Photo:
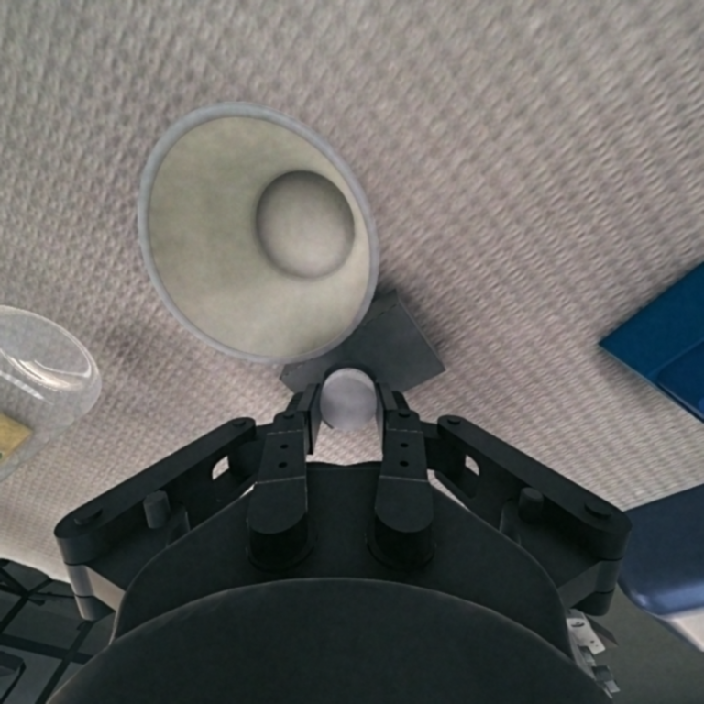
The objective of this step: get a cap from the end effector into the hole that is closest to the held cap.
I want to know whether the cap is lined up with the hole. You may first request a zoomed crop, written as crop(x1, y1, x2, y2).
crop(280, 350, 390, 460)
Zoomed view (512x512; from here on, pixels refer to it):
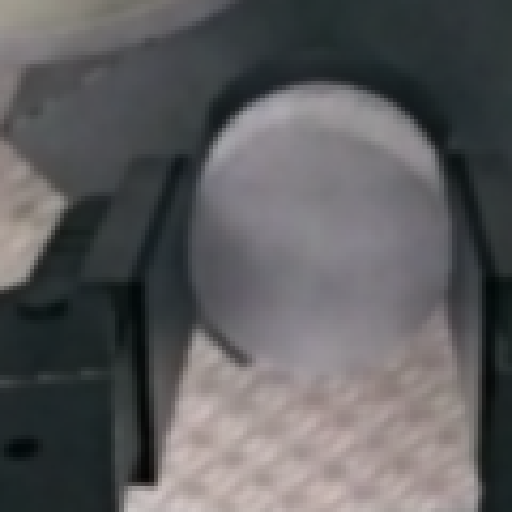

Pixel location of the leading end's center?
(322, 202)

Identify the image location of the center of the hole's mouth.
(326, 157)

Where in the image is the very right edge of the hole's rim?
(455, 168)

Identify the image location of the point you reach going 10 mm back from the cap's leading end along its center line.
(320, 231)

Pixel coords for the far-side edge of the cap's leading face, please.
(313, 316)

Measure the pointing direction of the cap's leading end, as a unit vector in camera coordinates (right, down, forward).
[0.01, -0.21, 0.98]

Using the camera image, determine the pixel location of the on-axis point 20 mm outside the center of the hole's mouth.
(318, 258)

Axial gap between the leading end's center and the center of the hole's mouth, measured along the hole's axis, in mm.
9 mm

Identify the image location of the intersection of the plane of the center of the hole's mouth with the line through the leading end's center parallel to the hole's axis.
(325, 160)

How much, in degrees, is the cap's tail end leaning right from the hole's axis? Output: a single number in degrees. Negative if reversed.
1

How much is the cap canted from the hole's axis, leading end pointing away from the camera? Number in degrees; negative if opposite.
19

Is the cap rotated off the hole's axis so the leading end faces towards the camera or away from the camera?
away
